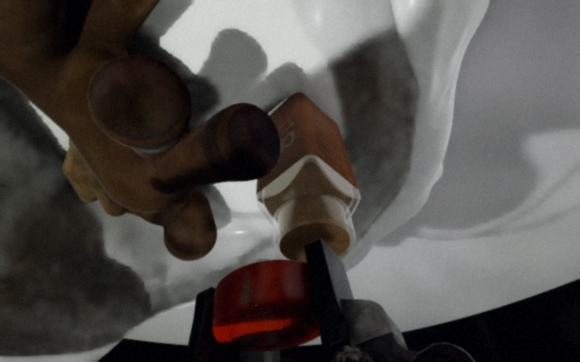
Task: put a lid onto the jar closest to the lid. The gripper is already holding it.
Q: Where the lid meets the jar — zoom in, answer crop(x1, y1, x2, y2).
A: crop(80, 82, 360, 362)
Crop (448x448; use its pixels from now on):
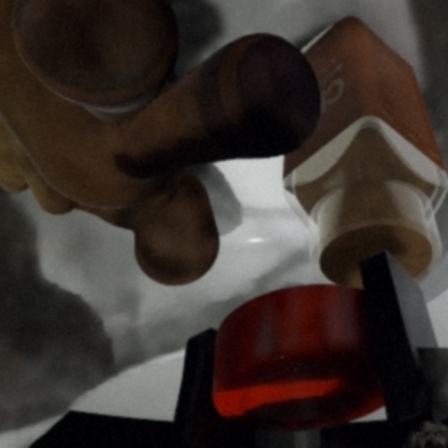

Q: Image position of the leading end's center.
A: [306, 333]

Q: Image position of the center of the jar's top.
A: [376, 261]

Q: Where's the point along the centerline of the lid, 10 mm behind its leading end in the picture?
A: [309, 374]

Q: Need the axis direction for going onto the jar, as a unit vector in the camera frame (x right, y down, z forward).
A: [-0.04, -0.69, 0.73]

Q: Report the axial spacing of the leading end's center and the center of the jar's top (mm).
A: 21.0

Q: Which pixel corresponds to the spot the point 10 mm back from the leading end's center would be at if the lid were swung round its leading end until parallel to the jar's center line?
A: [306, 375]

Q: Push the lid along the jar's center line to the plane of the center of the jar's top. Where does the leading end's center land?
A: [306, 262]

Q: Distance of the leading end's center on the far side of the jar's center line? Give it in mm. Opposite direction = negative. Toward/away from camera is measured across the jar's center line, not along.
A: -1.7

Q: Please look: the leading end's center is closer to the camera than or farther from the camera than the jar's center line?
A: Closer

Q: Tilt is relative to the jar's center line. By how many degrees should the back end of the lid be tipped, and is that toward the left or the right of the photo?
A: 5°, toward the left.

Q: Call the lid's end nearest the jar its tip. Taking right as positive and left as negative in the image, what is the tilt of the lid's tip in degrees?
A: -5°

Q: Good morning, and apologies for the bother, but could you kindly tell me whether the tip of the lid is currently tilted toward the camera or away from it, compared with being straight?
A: Away
